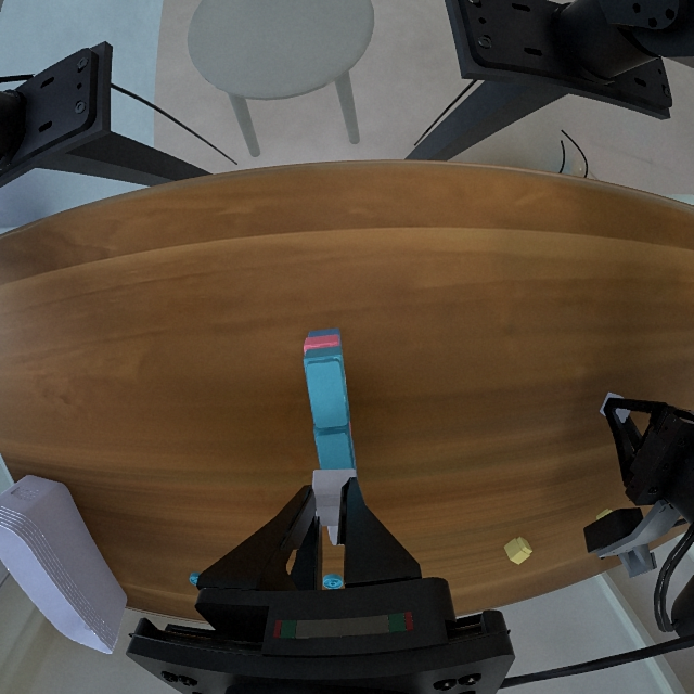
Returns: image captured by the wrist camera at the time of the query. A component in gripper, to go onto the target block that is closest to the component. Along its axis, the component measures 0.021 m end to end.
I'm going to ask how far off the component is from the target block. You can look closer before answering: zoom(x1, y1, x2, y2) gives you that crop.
zoom(270, 360, 450, 540)
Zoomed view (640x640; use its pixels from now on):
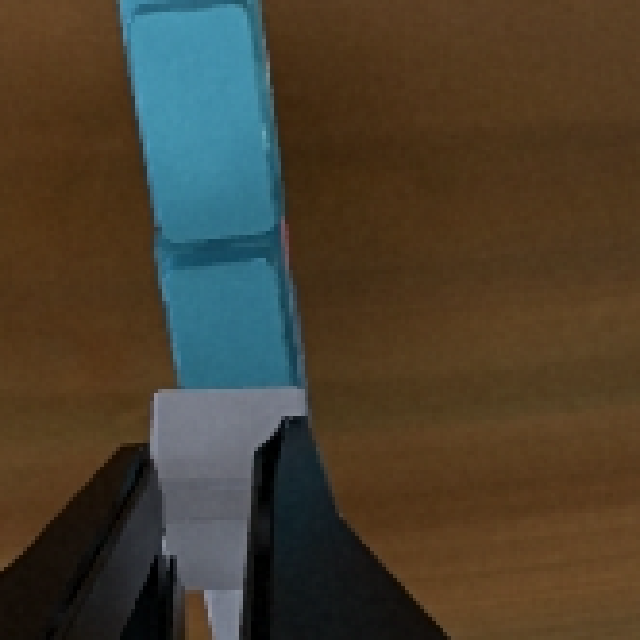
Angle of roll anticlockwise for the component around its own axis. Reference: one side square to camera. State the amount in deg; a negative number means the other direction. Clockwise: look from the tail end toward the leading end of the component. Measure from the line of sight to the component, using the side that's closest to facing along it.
3
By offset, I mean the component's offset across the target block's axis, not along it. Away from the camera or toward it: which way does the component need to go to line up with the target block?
away
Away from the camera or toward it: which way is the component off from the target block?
toward
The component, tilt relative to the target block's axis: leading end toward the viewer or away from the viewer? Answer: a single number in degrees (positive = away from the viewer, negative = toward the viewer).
-12
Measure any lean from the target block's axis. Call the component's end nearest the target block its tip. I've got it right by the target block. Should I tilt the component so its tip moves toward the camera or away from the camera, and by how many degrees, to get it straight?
Tip away from the camera, 12°
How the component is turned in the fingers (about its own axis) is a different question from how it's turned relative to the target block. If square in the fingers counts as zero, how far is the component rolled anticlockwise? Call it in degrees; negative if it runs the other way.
-9
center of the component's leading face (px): x=232, y=433
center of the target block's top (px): x=233, y=362
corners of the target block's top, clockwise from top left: x=161, y=270, x=275, y=258, x=299, y=444, x=195, y=455
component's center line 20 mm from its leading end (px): x=232, y=552
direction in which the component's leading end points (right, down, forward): [-0.02, -0.50, 0.86]
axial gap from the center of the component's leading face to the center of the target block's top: 27.8 mm
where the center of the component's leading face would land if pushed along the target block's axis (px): x=231, y=322
